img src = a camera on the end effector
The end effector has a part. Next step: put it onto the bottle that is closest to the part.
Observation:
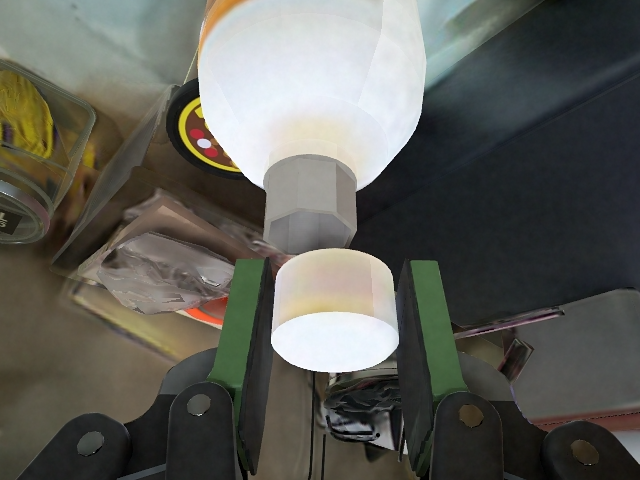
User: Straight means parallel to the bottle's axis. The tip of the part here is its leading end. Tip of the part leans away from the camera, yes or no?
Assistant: Yes
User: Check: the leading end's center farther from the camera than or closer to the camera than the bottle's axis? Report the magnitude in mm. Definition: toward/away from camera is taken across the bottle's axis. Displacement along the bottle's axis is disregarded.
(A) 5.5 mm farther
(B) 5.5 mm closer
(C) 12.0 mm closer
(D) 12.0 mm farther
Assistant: A
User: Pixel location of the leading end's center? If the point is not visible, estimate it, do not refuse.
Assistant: [334, 283]
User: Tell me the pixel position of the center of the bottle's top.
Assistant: [308, 235]
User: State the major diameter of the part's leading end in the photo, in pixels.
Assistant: 117 px
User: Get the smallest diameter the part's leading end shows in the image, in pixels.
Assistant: 64 px
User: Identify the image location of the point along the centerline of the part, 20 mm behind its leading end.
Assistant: [334, 348]
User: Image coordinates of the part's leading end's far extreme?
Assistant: [332, 311]
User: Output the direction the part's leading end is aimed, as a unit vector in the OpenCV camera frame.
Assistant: [0.01, -0.79, 0.61]
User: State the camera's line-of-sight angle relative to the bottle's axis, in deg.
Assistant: 57.9°
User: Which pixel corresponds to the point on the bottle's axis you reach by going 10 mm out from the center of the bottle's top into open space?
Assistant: [307, 265]
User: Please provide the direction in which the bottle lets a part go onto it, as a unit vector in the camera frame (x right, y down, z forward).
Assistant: [0.01, -0.85, 0.52]
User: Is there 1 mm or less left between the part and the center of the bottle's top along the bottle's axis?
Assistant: no
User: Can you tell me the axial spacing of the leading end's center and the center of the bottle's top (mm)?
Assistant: 12.4 mm
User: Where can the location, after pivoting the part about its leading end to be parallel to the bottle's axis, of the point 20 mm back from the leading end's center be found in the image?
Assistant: [334, 352]
